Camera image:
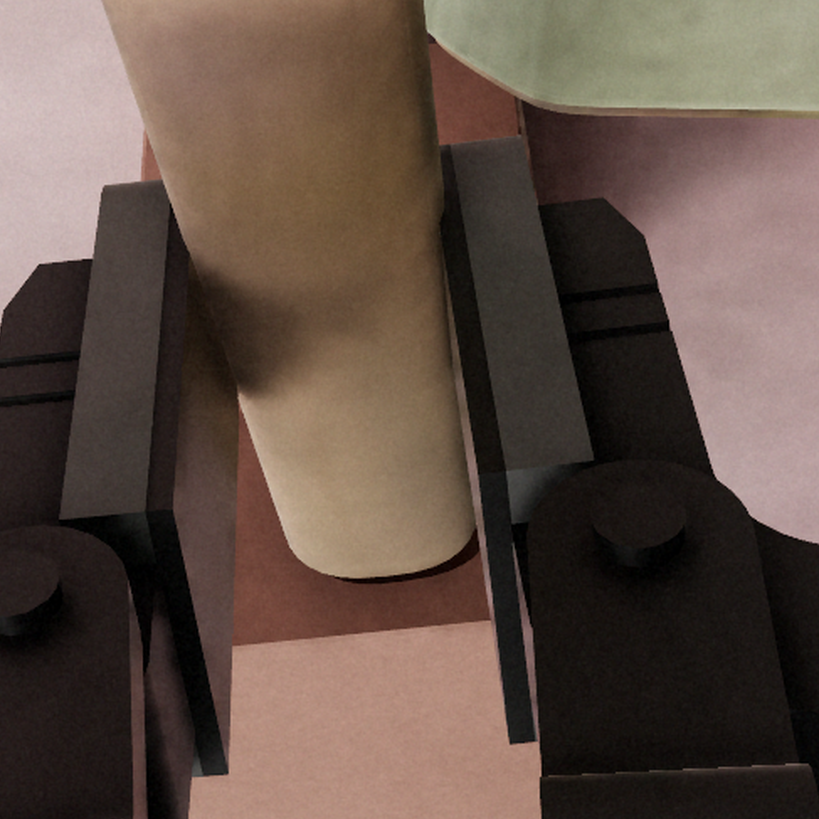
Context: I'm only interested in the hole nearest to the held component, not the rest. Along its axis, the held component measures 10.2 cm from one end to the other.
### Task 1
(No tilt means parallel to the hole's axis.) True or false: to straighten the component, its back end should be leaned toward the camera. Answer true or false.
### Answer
false
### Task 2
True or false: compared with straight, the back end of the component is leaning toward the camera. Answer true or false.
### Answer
true
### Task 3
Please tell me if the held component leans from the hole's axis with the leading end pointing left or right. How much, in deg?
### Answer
0.9° left
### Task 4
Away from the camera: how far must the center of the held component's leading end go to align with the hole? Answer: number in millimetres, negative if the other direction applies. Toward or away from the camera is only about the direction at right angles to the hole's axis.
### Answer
10.6
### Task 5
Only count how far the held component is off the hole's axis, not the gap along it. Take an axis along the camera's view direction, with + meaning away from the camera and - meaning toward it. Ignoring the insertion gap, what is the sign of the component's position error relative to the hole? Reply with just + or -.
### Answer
-
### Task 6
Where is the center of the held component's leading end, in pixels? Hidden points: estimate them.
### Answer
(380, 510)
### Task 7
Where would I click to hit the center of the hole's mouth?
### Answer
(398, 520)
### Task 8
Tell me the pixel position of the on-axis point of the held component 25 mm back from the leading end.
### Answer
(358, 410)
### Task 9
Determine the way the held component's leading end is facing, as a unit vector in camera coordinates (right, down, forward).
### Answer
[0.12, 0.51, 0.85]
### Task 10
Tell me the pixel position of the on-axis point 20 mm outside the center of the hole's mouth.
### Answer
(366, 398)
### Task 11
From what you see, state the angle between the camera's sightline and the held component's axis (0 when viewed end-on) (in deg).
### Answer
19.3
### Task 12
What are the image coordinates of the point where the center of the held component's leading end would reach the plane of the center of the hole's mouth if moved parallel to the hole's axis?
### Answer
(407, 612)
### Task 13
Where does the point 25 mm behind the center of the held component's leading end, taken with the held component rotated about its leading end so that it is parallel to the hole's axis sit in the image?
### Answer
(334, 337)
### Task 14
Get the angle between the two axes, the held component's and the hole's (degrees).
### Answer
17.0
